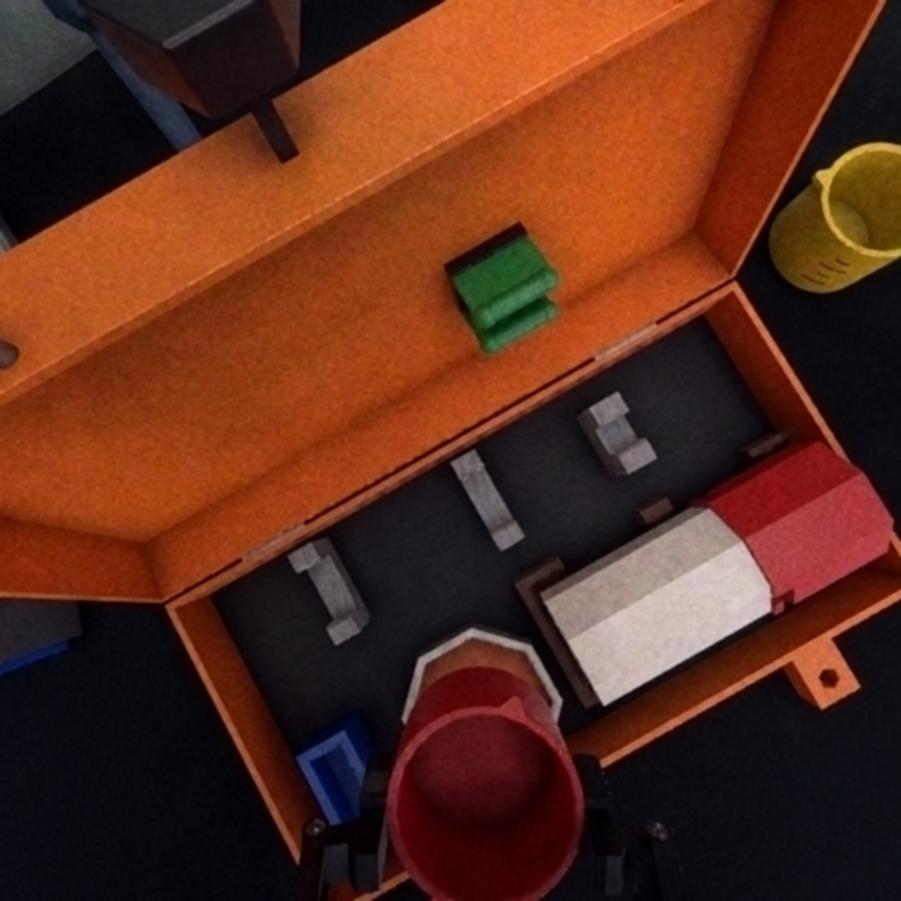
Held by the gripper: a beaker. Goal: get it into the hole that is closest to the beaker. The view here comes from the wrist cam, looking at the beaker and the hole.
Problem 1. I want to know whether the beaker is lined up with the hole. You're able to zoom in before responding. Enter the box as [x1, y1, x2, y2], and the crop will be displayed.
[200, 521, 580, 901]
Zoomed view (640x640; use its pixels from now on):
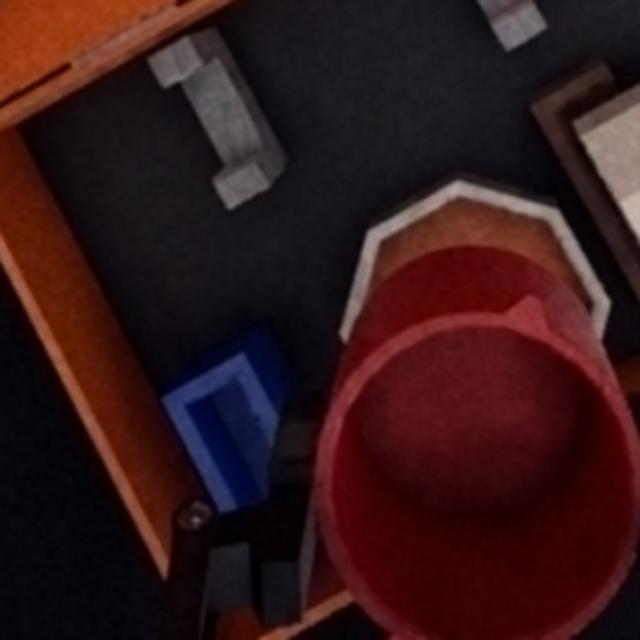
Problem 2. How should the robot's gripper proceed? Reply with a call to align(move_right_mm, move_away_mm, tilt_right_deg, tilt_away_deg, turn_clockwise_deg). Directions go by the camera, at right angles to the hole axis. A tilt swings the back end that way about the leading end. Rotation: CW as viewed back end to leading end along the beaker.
align(0.8, 6.2, -1, 2, 0)
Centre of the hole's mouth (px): [474, 319]
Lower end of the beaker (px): [473, 381]
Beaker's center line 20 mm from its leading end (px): [476, 424]
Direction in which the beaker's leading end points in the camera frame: [0.03, 0.10, 1.00]
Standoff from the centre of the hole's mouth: 5.08 cm
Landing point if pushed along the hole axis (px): [470, 295]
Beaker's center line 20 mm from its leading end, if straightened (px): [474, 428]
